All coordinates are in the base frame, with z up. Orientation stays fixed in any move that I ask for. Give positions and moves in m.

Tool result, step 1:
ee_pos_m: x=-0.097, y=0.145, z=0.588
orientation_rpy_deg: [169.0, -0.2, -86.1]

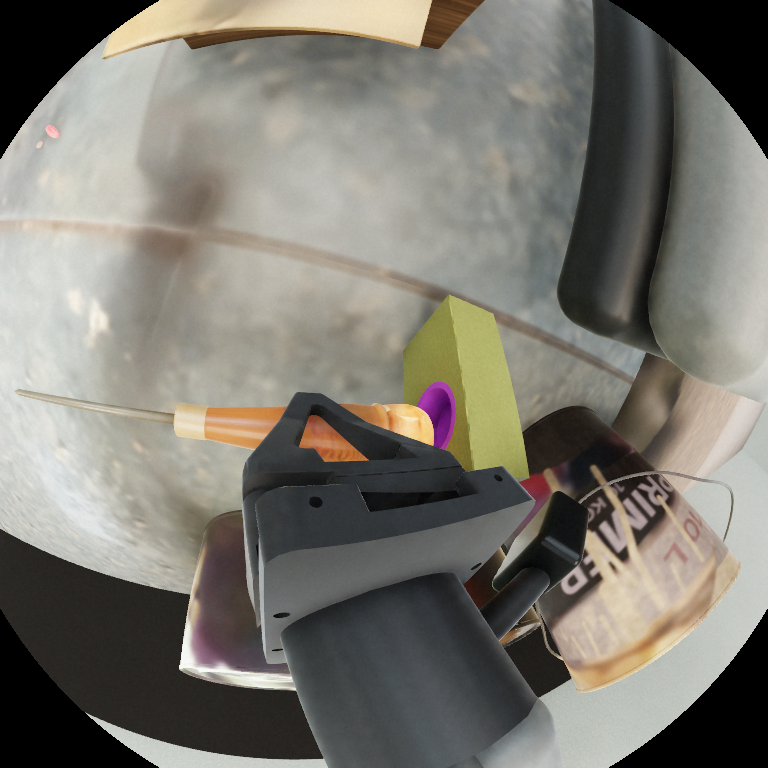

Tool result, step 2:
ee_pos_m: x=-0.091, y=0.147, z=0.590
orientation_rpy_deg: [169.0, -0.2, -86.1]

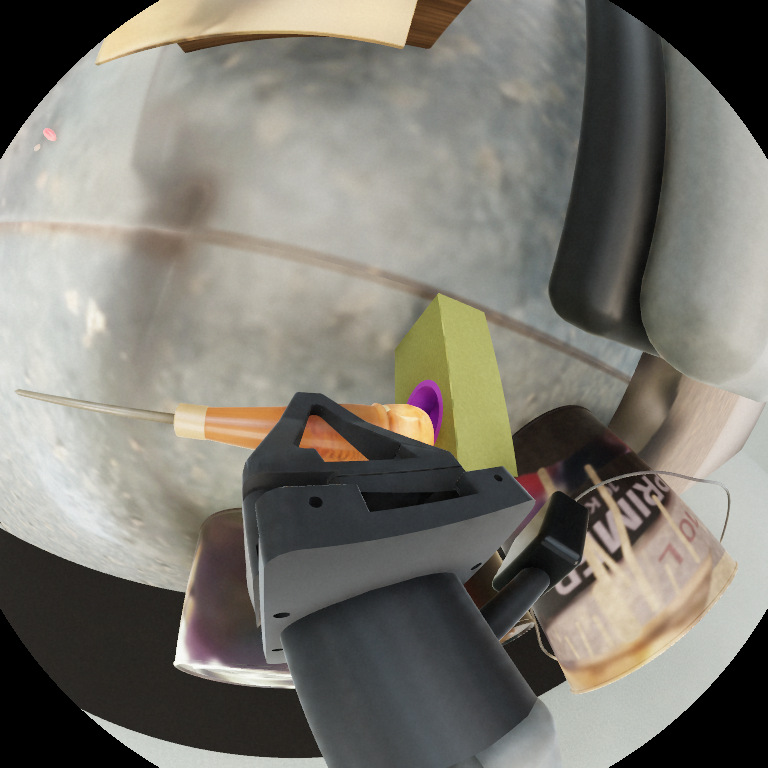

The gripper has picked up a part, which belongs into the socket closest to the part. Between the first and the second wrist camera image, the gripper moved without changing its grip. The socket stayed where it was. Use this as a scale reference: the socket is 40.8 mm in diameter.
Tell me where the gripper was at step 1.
x=-0.097, y=0.145, z=0.588
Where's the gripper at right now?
x=-0.091, y=0.147, z=0.590
